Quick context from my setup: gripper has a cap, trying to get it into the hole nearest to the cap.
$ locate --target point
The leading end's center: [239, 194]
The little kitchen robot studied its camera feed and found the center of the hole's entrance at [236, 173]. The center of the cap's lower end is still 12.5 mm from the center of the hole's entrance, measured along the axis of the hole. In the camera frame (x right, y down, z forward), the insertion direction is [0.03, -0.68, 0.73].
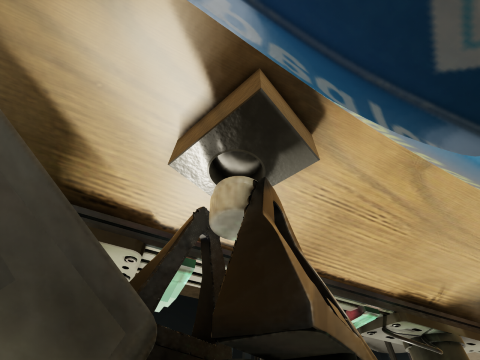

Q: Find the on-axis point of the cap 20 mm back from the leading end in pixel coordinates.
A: [238, 223]
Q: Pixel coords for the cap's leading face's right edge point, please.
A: [265, 196]
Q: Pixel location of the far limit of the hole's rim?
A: [235, 191]
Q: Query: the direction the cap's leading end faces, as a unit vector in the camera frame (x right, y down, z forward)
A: [0.03, -0.68, 0.73]
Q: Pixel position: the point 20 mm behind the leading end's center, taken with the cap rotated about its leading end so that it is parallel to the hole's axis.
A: [237, 223]
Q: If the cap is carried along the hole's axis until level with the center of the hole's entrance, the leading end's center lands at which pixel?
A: [240, 179]
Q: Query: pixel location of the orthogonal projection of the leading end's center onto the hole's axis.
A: [234, 188]
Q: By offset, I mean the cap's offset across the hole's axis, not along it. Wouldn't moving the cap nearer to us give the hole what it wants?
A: Yes
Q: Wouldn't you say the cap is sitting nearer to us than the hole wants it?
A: No
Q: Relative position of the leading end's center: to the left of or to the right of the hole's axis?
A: Right
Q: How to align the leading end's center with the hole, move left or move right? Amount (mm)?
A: Left, 2.6 mm
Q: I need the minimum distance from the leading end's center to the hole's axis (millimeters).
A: 5.6 mm
